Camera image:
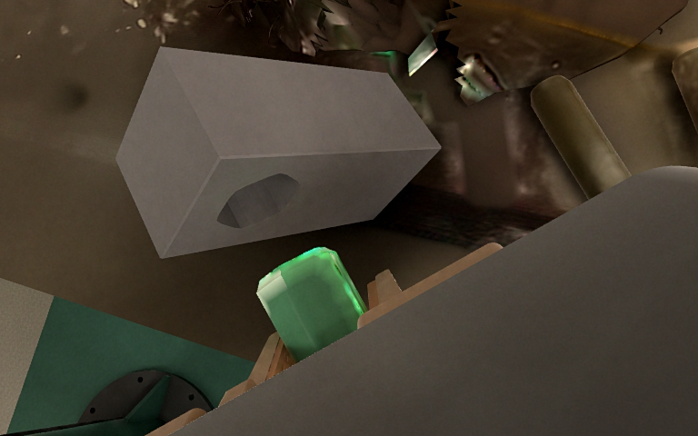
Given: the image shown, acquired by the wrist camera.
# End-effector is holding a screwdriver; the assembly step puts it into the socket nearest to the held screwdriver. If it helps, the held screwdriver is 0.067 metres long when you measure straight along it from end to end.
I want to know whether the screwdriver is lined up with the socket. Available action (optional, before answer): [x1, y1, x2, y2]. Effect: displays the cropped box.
[120, 100, 400, 380]
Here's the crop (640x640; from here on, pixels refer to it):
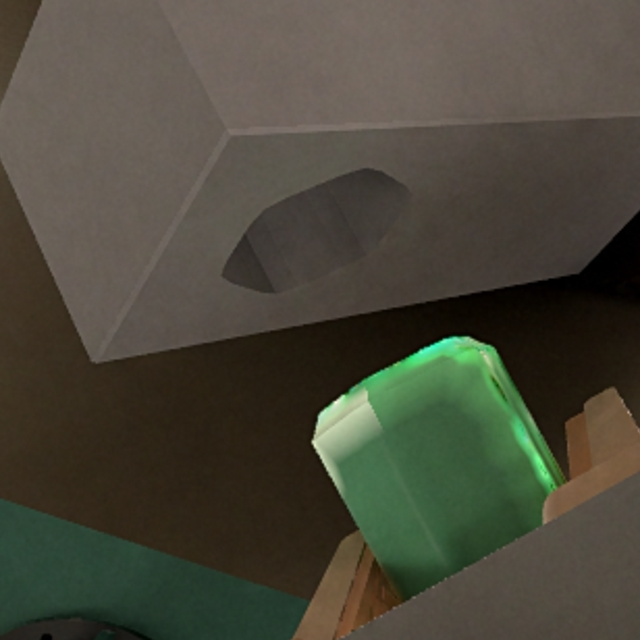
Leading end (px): [392, 368]
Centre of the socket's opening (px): [319, 234]
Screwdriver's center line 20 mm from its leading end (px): [471, 517]
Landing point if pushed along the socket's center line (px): [325, 247]
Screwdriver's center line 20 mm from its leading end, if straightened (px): [471, 513]
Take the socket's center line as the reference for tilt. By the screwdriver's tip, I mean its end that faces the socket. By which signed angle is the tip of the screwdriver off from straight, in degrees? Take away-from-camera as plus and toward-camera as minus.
-11°
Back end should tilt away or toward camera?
toward
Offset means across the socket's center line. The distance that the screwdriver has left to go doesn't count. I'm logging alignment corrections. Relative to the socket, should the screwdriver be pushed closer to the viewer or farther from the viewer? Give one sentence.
It should be pushed closer to the viewer.
